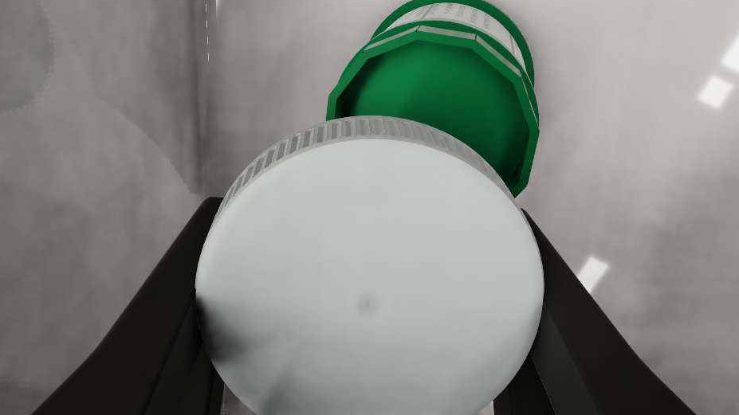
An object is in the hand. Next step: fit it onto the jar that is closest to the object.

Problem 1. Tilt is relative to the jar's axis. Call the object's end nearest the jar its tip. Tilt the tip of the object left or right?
Right
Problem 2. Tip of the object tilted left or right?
Left
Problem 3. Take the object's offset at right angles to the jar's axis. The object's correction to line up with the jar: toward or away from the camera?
Toward
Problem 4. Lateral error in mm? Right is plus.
-2 mm
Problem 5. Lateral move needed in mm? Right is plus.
2 mm
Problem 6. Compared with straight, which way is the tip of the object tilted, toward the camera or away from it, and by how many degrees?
Away from the camera, 5°
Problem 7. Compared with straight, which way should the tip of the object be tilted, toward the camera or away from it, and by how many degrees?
Toward the camera, 5°
